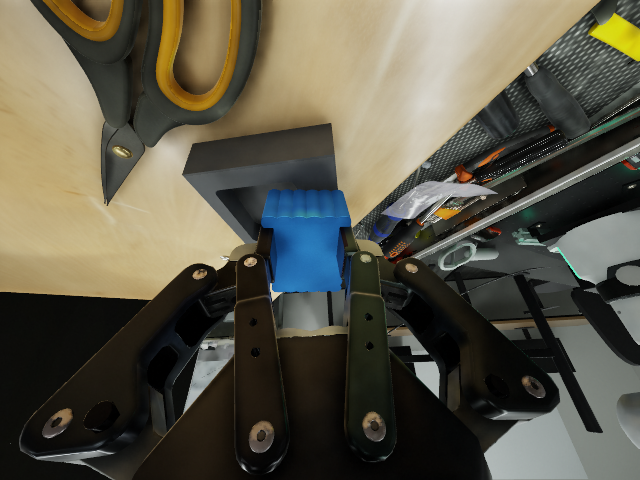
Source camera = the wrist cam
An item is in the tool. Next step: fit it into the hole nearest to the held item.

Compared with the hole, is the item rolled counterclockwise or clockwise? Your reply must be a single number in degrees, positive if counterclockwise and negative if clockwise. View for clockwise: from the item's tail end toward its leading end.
-11
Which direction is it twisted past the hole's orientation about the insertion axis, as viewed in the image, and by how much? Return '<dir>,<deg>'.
clockwise,11
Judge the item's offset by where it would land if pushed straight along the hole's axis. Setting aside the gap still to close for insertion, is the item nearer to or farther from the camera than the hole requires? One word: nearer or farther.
nearer
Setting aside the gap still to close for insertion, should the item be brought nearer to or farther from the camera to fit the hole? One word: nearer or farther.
farther
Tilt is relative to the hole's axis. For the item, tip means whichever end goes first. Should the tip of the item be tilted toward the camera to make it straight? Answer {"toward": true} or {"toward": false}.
{"toward": true}
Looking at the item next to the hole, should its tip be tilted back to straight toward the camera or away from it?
Its tip should be tilted back toward the camera.
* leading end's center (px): (306, 230)
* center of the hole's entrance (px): (271, 217)
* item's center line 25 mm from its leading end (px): (307, 256)
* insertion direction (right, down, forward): [-0.04, -0.88, 0.48]
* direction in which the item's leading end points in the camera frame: [-0.07, -0.66, 0.75]
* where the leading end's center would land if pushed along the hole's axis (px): (306, 214)
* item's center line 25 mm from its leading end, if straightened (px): (307, 264)
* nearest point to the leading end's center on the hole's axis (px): (269, 233)
